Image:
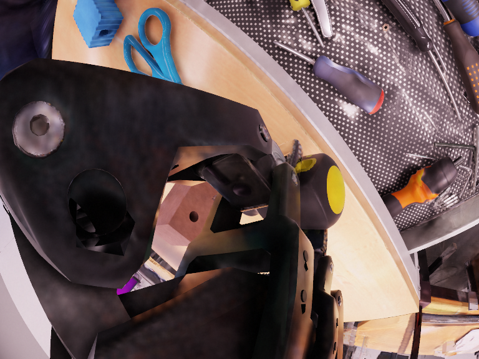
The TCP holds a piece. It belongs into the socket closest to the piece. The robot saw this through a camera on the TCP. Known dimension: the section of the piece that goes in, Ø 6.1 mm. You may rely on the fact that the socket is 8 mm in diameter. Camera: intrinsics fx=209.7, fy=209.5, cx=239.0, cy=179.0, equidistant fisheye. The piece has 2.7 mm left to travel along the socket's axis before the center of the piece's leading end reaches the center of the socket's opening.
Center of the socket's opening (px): x=193, y=216
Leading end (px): x=213, y=198
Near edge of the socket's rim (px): x=189, y=217
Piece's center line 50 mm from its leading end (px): x=261, y=195
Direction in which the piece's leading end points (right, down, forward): [-0.65, 0.10, 0.75]
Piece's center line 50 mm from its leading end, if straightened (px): x=267, y=185
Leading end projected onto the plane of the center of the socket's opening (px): x=211, y=199

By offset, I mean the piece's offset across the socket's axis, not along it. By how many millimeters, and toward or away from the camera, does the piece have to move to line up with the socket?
19 mm toward the camera.

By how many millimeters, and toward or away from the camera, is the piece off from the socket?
19 mm away from the camera.

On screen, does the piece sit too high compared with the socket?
Yes

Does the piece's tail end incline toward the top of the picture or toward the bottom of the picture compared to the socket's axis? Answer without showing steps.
Down

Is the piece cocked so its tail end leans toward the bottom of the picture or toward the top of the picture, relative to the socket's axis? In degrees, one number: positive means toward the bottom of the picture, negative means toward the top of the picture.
+6.1

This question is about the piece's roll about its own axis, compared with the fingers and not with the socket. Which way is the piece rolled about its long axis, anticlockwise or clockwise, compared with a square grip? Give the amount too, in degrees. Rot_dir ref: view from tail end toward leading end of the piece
Hard to tell from this view: probably between 1.0° clockwise and 33.0° anticlockwise. A closer look or another angle would help.

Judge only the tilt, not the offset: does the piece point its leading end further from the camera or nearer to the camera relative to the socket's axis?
Further

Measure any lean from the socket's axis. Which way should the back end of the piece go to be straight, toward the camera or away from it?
Away from the camera, by 8.0°.
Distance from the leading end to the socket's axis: 2.2 cm
